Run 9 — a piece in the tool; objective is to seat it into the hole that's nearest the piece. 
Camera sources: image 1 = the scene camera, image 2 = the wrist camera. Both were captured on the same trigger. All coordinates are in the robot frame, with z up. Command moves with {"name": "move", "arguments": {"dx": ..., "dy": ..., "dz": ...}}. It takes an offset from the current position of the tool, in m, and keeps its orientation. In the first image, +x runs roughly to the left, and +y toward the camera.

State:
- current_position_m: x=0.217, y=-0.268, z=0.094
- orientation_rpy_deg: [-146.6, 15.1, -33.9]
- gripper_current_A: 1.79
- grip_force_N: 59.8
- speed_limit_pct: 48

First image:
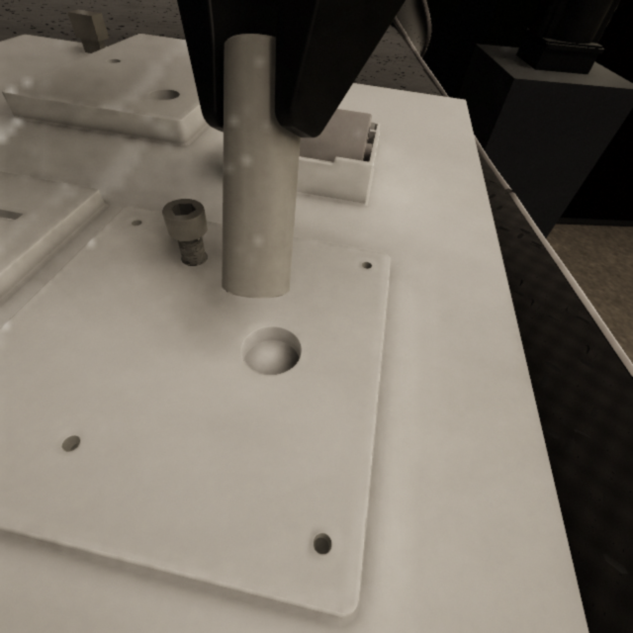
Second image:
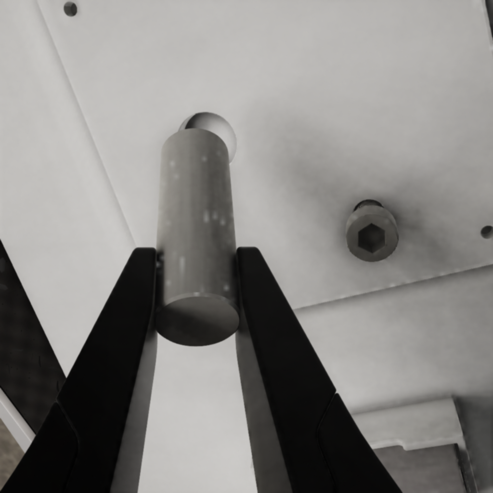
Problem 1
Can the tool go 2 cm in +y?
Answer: {"name": "move", "arguments": {"dx": 0.000, "dy": 0.020, "dz": 0.000}}
